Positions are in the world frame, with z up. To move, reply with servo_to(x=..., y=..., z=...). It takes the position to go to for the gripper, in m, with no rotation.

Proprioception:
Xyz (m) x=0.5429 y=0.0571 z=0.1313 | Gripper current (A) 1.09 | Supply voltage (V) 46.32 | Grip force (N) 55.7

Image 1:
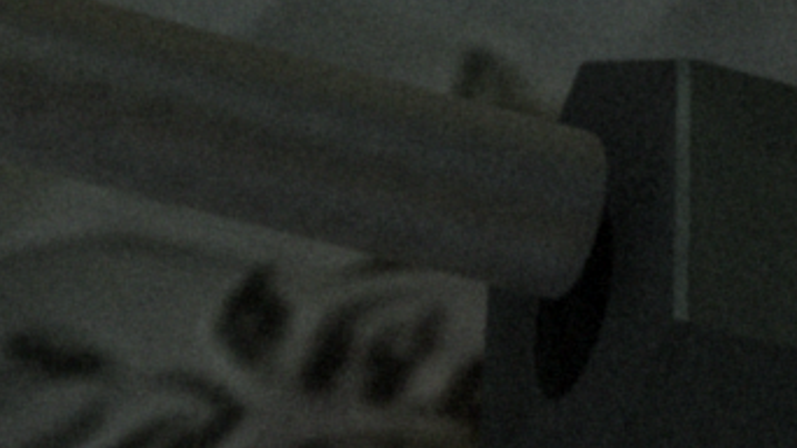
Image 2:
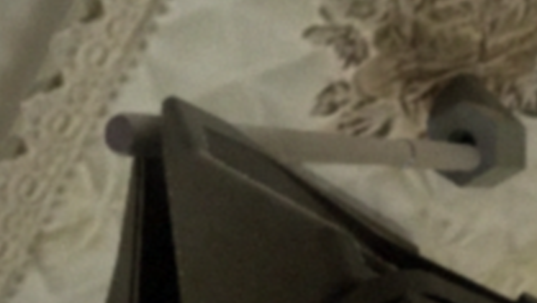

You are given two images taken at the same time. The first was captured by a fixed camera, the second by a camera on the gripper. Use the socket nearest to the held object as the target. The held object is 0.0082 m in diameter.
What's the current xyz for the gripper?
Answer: x=0.5429 y=0.0571 z=0.1313
